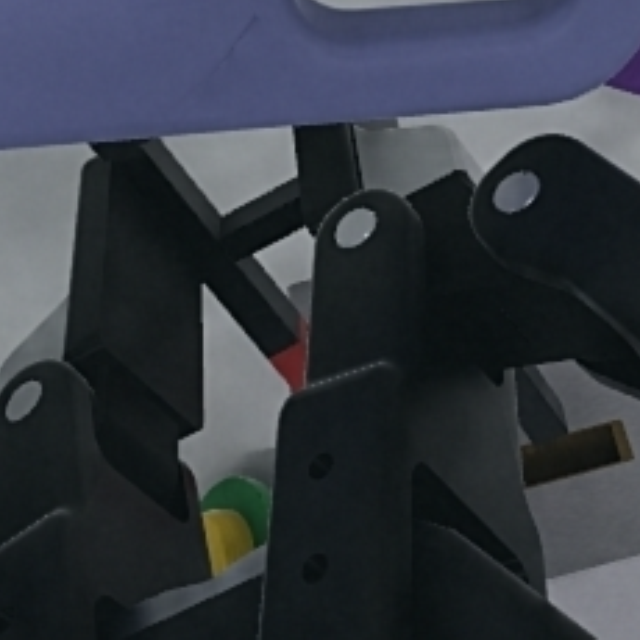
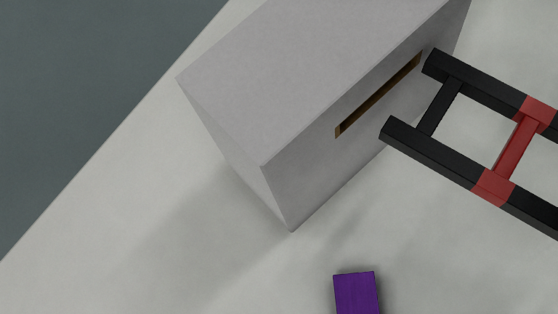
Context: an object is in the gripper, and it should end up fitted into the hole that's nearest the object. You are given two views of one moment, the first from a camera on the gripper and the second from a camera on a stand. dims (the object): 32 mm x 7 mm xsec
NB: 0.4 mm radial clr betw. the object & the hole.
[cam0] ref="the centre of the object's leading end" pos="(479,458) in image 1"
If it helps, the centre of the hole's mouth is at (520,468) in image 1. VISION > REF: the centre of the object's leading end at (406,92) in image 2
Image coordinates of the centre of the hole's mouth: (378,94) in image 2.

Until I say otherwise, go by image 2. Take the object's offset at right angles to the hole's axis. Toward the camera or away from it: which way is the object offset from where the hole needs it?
Away

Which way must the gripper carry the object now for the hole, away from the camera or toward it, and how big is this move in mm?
Toward the camera, 1.4 mm.

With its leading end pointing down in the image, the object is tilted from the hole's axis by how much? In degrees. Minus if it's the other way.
12

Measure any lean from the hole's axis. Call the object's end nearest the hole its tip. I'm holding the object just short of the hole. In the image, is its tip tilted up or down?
Down

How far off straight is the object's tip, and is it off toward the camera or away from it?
8°, toward the camera

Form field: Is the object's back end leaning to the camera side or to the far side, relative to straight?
The back end leans 8° to the far side.

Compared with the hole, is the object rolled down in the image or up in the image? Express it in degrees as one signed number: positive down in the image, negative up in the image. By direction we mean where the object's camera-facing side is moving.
-1
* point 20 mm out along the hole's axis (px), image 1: (491,383)
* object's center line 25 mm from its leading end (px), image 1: (402,358)
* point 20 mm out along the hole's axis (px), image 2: (428,138)
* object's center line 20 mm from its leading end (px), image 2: (467,125)
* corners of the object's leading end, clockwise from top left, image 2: (434,46), (430,58), (377,139), (380,130)
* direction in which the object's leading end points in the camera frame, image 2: [-0.83, -0.51, 0.24]
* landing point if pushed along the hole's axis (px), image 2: (392,80)
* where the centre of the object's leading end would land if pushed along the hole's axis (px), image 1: (487,481)

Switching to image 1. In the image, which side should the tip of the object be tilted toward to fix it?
Left
